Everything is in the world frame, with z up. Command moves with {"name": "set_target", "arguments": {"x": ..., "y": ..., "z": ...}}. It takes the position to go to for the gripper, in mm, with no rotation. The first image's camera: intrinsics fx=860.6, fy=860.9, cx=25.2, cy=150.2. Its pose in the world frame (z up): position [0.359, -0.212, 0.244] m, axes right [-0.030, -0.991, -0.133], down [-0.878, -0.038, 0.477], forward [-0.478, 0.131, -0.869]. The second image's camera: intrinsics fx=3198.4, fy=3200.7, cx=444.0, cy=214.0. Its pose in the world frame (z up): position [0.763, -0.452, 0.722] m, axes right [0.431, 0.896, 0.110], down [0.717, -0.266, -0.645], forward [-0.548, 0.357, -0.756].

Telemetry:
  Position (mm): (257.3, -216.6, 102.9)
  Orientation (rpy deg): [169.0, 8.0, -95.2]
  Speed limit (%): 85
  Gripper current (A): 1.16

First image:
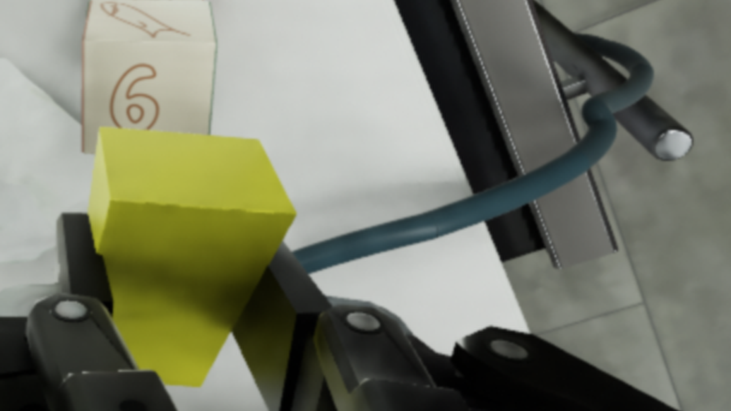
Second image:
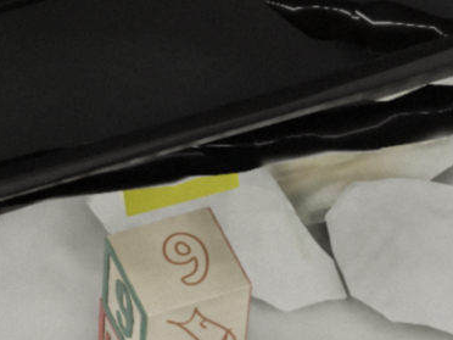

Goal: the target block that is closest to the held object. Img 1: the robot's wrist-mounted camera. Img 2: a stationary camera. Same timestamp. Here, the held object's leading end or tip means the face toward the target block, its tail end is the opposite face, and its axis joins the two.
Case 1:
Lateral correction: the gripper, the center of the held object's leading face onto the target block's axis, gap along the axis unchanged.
{"name": "set_target", "arguments": {"x": 274.4, "y": -214.0, "z": 102.9}}
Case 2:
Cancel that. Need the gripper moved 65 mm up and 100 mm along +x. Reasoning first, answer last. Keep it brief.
Now at (257.3, -216.6, 102.9)
Move by (100.0, 0.0, 65.0)
x: 257.3 + 100.0 = 357.3
y: -216.6 + 0.0 = -216.6
z: 102.9 + 65.0 = 167.9
Answer: {"name": "set_target", "arguments": {"x": 357.3, "y": -216.6, "z": 167.9}}
